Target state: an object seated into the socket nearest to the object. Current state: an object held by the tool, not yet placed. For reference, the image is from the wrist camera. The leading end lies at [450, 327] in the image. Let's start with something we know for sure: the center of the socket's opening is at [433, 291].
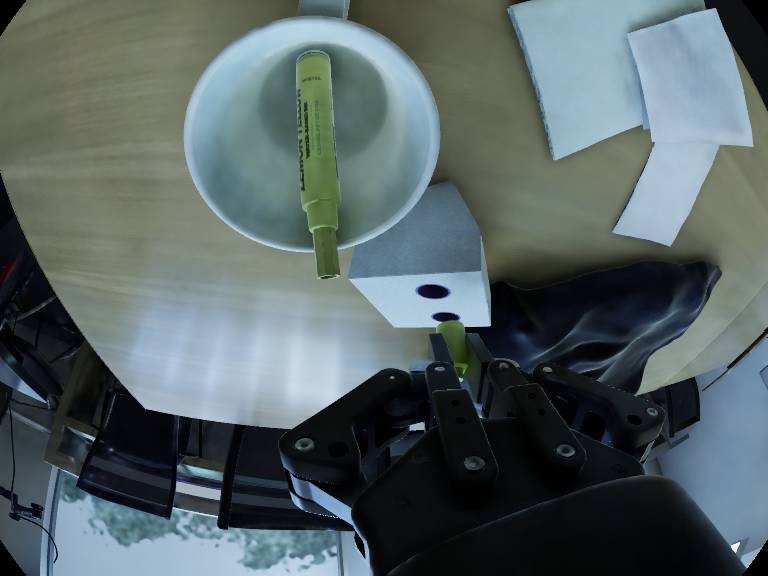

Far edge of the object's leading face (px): [449, 334]
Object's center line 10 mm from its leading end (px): [451, 343]
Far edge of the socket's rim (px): [433, 298]
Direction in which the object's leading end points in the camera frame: [0.03, -0.80, 0.60]
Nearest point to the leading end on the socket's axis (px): [430, 326]
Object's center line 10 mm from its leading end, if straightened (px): [449, 344]
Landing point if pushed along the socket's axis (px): [452, 292]
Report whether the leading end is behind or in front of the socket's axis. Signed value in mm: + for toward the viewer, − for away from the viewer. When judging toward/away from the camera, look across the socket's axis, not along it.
1.2
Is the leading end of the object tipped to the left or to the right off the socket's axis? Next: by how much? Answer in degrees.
7.4° left
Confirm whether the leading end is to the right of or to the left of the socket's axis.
Right
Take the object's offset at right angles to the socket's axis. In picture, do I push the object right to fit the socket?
No
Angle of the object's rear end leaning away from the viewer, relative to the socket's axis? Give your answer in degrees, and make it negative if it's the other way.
-10.2
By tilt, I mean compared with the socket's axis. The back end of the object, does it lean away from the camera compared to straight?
No
